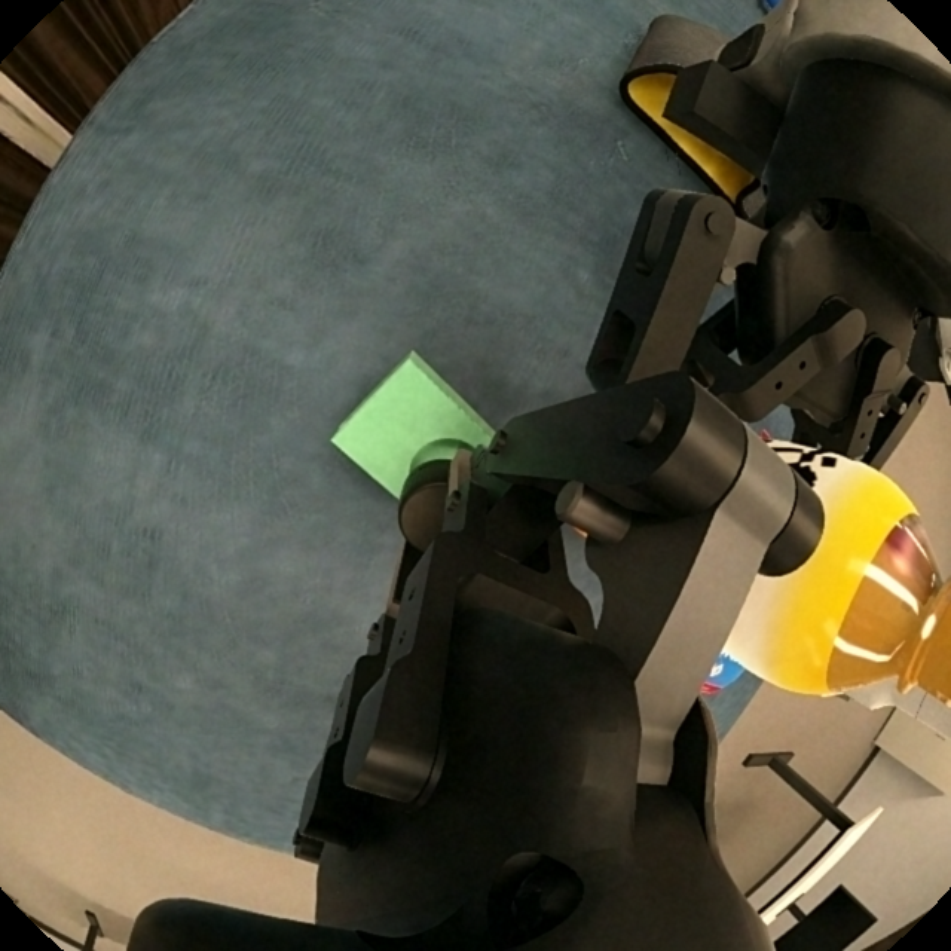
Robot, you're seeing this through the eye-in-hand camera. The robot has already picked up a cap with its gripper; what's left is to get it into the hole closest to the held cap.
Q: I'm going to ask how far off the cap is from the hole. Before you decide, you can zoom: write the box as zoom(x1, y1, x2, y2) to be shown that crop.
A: zoom(380, 410, 540, 570)
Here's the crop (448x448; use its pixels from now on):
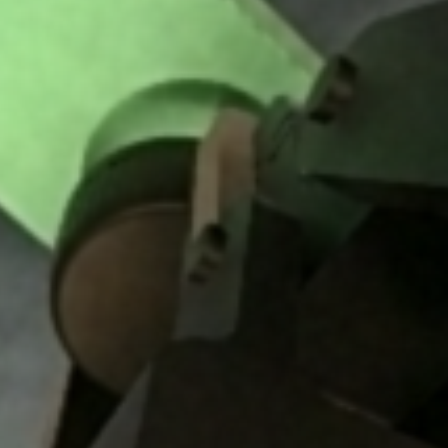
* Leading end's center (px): (176, 240)
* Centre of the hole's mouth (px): (190, 181)
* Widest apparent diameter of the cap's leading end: 233 px
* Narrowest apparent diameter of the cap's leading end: 202 px
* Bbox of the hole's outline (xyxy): [80, 78, 300, 275]
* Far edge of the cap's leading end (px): (178, 338)
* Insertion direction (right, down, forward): [-0.07, -0.43, 0.90]
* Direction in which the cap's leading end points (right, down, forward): [-0.05, -0.43, 0.90]
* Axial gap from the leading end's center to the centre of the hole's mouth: 20.9 mm
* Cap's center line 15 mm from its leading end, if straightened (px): (176, 303)
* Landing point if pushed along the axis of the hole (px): (176, 170)
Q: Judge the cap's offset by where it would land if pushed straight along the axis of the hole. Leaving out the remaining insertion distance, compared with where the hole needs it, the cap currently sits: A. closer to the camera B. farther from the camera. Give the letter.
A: A
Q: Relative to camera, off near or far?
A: Near
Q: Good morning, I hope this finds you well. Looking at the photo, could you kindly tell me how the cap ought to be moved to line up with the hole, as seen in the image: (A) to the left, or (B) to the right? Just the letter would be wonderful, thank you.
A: B
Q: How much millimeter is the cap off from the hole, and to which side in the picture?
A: 2.0 mm to the left
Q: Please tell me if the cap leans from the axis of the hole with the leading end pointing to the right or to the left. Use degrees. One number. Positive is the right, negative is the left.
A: 1
